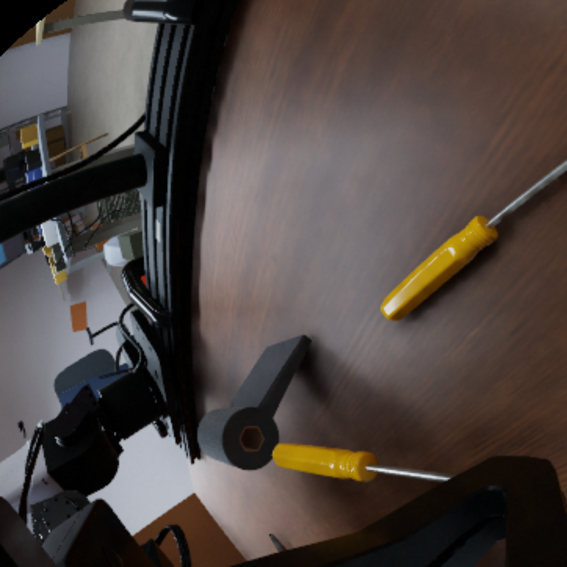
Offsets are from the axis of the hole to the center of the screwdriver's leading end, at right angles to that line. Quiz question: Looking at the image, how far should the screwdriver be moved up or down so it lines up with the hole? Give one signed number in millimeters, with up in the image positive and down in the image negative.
+4.3 mm
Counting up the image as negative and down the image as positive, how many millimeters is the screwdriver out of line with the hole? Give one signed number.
+4.3 mm
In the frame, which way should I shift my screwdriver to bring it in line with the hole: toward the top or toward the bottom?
top
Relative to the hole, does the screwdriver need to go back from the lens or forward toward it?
Forward toward the lens, 2.2 mm.
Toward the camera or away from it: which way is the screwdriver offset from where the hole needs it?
Away
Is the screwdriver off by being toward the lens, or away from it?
Away from the lens, 2.2 mm.
